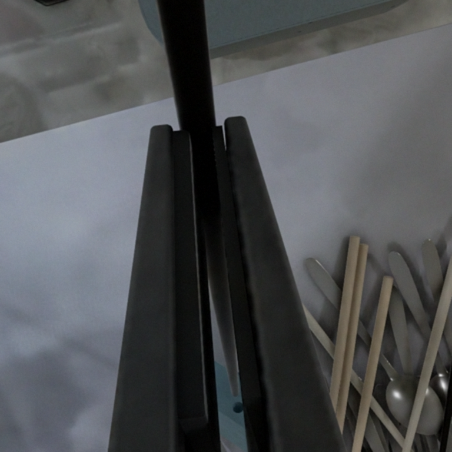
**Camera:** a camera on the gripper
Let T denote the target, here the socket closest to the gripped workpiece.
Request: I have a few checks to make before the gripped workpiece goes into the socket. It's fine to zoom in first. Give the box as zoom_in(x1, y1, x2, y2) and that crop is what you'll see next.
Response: zoom_in(210, 320, 310, 420)
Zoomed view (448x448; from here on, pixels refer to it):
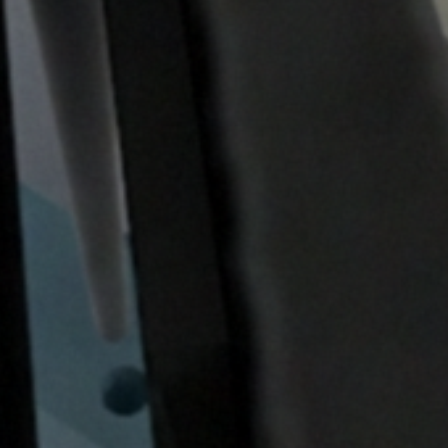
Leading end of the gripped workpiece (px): (113, 327)
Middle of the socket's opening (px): (125, 390)
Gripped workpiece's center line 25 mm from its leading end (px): (106, 277)
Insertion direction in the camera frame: [0.08, 0.75, 0.66]
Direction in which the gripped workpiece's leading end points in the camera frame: [0.05, 0.57, 0.82]
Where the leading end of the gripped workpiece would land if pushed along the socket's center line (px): (121, 391)
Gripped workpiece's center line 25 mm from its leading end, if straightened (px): (101, 231)

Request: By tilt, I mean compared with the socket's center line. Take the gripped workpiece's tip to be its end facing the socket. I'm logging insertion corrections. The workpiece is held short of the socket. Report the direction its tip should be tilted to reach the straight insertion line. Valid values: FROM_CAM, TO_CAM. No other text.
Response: TO_CAM

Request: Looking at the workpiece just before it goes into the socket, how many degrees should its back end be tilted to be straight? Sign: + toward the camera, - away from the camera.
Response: -13°

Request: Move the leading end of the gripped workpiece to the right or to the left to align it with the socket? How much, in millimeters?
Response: Right, 0.5 mm

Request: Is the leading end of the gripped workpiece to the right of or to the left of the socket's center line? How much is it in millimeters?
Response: Left, 0.5 mm
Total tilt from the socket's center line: 13°
